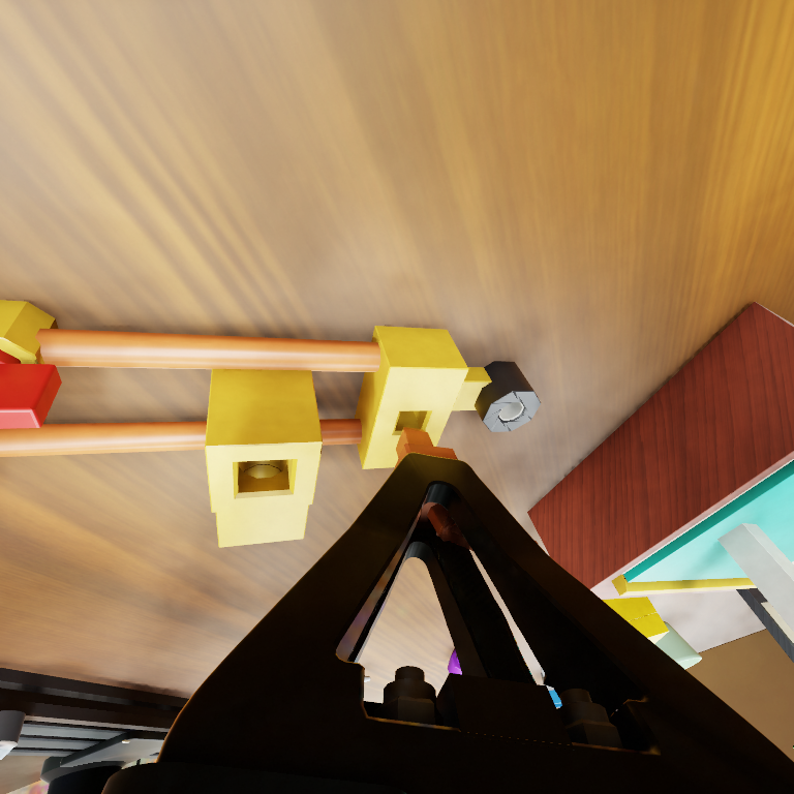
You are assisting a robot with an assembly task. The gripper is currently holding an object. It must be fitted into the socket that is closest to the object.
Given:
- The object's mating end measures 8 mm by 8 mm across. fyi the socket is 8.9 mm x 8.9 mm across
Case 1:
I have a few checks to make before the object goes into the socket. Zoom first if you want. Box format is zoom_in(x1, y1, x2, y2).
zoom_in(330, 370, 440, 480)
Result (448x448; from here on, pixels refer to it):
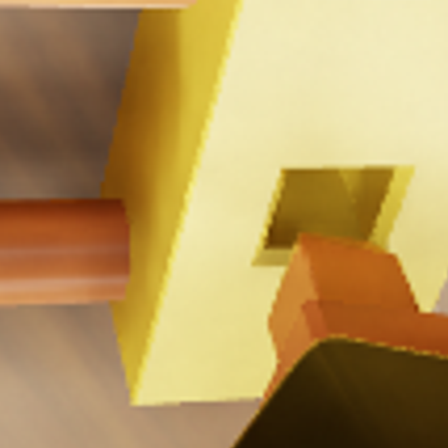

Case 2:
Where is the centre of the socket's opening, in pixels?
(332, 217)

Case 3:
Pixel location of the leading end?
(323, 264)

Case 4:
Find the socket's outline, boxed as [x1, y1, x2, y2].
[259, 171, 407, 261]

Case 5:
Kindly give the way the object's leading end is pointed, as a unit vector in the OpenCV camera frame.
[-0.21, -0.56, 0.80]

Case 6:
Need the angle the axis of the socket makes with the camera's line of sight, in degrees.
50 deg

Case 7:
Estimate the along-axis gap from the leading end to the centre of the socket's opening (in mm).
4 mm

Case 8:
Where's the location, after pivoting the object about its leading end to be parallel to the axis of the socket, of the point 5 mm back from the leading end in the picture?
(340, 316)

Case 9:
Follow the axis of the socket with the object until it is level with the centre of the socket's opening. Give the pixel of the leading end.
(309, 224)

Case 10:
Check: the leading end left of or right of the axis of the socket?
left

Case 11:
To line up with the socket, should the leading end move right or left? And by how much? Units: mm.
right, 2 mm

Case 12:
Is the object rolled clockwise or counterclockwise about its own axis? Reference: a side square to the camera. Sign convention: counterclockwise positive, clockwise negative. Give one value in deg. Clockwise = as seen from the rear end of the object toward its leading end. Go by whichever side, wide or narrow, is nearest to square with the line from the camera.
-35

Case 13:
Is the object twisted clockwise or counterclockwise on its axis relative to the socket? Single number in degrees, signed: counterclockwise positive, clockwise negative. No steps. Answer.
-8

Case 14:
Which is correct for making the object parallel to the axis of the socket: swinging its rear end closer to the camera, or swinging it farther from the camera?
farther
